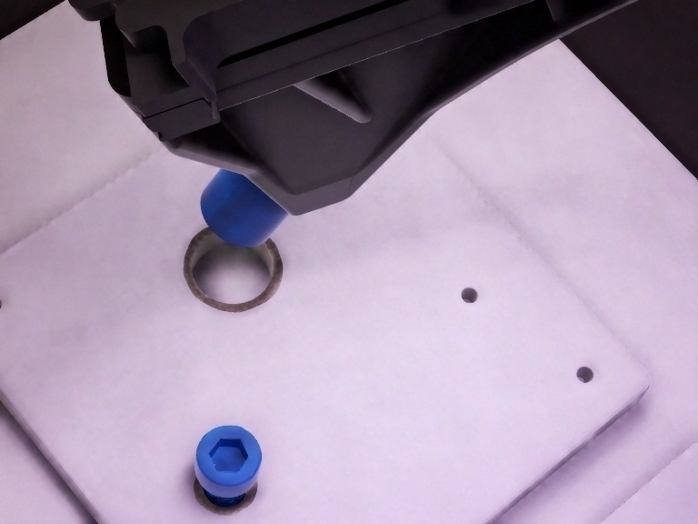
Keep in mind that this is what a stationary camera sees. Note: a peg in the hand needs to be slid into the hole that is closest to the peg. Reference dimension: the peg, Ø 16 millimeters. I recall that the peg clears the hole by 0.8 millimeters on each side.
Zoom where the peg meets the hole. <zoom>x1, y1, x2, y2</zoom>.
<zoom>60, 90, 360, 390</zoom>
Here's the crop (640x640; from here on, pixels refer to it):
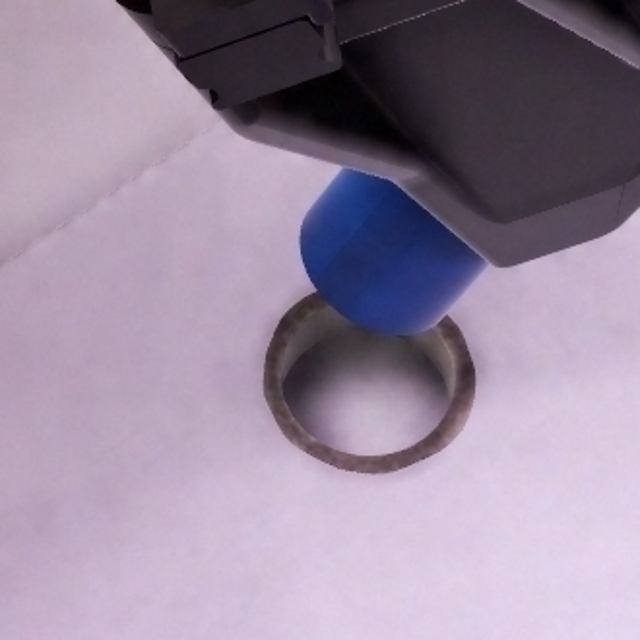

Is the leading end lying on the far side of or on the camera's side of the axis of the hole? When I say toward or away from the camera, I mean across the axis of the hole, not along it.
camera's side

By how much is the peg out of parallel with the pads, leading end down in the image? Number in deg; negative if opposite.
0

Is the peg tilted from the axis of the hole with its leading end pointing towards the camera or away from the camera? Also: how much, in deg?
10° towards

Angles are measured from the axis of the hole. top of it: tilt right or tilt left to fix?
left

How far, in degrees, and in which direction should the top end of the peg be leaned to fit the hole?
22° to the left
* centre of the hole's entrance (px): (368,375)
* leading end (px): (376,263)
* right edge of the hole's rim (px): (455,384)
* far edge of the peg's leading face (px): (377,193)
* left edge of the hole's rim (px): (280,367)
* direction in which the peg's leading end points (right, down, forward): [-0.47, 0.49, 0.73]
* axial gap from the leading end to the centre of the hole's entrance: 33.2 mm
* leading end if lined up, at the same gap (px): (382,226)
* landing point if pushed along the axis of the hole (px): (362,410)
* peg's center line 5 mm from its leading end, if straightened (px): (378,239)
